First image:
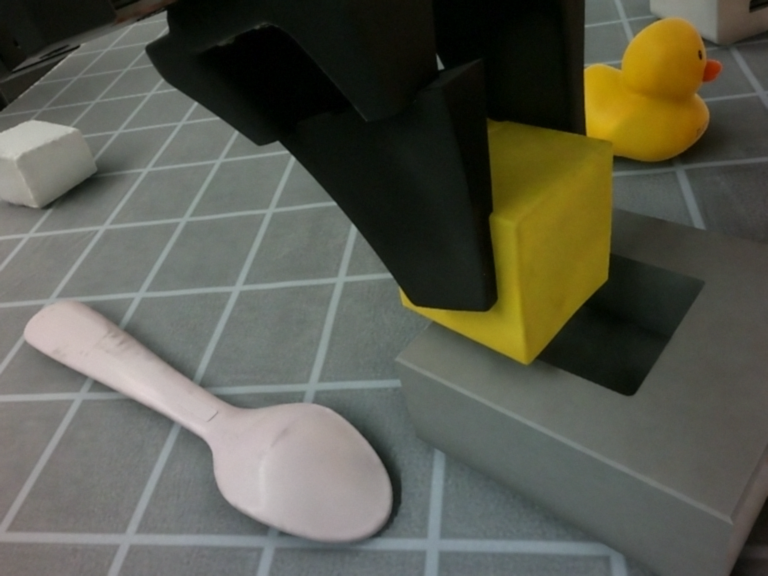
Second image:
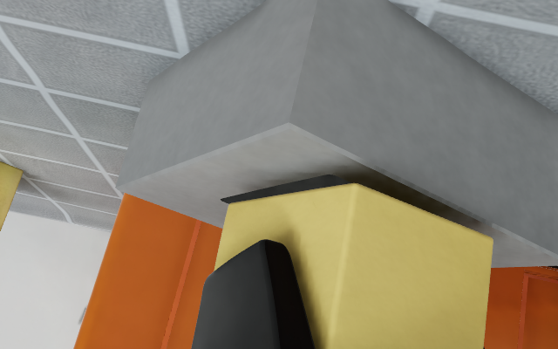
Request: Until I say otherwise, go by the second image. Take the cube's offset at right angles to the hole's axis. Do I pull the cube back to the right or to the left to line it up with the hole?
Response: left
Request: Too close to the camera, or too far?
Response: Too close.
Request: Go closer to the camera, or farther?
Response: Farther.
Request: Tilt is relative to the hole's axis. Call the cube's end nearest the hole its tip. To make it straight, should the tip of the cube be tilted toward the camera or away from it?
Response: The tip should be tilted 3° away from the camera.
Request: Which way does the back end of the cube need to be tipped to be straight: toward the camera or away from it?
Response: The back end needs to be tipped toward the camera.
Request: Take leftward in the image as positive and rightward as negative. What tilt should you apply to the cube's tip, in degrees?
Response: -3°
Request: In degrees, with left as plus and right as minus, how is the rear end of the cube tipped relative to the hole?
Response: -3°
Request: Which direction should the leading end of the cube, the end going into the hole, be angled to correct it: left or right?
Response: right
